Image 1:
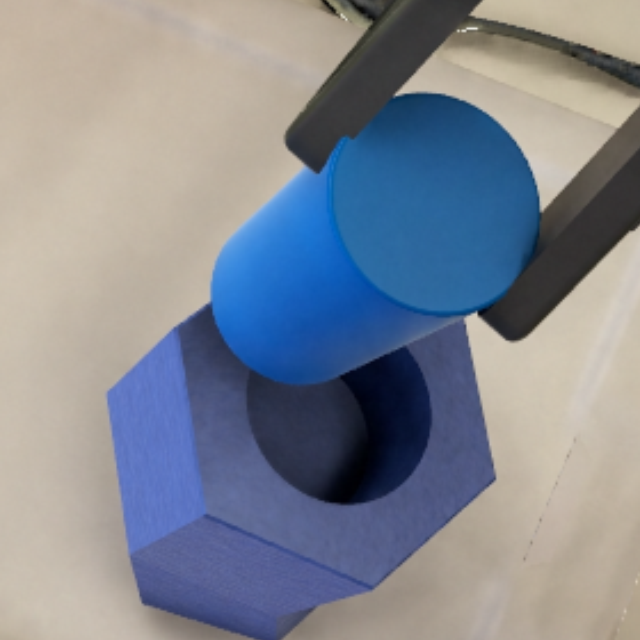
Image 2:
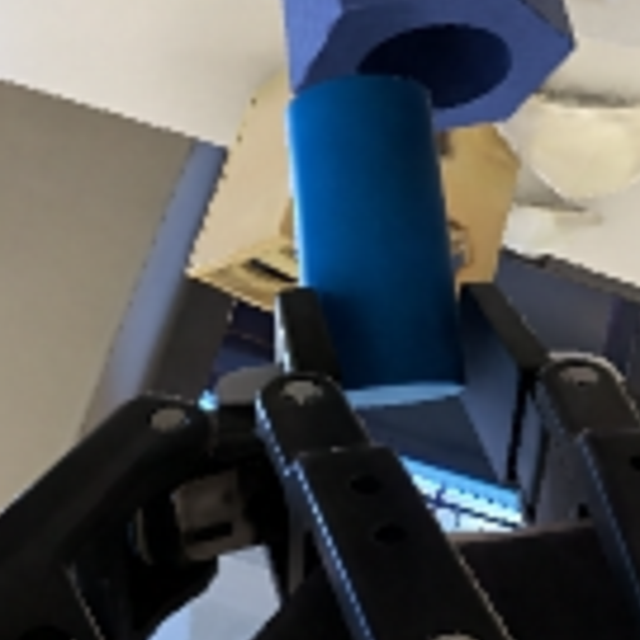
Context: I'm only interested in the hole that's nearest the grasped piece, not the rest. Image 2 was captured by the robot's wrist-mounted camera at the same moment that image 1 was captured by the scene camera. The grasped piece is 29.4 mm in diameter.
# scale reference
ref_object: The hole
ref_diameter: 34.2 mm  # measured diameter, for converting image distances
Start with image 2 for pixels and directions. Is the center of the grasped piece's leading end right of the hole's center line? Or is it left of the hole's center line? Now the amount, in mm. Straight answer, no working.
left, 17.0 mm
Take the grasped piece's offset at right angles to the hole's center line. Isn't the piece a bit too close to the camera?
Yes
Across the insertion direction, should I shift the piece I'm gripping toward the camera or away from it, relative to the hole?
I should shift it away from the camera.
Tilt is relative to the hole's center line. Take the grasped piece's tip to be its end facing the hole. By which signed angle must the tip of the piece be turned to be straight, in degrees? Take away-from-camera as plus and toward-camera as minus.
+6°
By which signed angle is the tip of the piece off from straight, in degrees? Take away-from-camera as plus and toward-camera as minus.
-6°
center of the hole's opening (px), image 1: [341, 405]
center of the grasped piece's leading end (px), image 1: [296, 296]
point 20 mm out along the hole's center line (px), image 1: [389, 377]
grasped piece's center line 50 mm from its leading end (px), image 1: [410, 220]
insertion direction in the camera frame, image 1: [-0.37, 0.26, 0.89]
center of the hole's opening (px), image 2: [434, 70]
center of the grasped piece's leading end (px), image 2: [358, 105]
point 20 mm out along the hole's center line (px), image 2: [449, 151]
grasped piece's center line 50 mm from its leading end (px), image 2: [383, 349]
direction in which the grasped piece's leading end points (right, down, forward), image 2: [-0.05, -0.96, 0.26]
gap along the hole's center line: 11.3 mm
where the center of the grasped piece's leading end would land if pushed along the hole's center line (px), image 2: [351, 59]
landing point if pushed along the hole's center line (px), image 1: [273, 316]
